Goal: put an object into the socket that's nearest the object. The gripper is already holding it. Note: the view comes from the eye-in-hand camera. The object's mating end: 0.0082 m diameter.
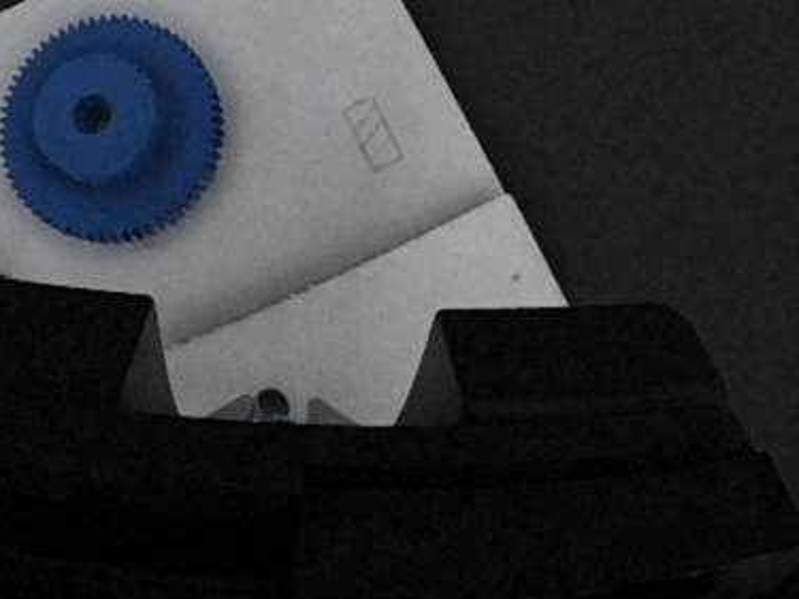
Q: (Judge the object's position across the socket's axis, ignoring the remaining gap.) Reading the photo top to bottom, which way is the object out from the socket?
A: Toward the bottom
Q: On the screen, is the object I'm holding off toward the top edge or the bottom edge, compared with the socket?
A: bottom
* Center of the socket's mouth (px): [269, 407]
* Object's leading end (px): [275, 427]
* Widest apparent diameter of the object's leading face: 35 px
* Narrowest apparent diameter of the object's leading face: 32 px
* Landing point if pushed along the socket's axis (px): [275, 427]
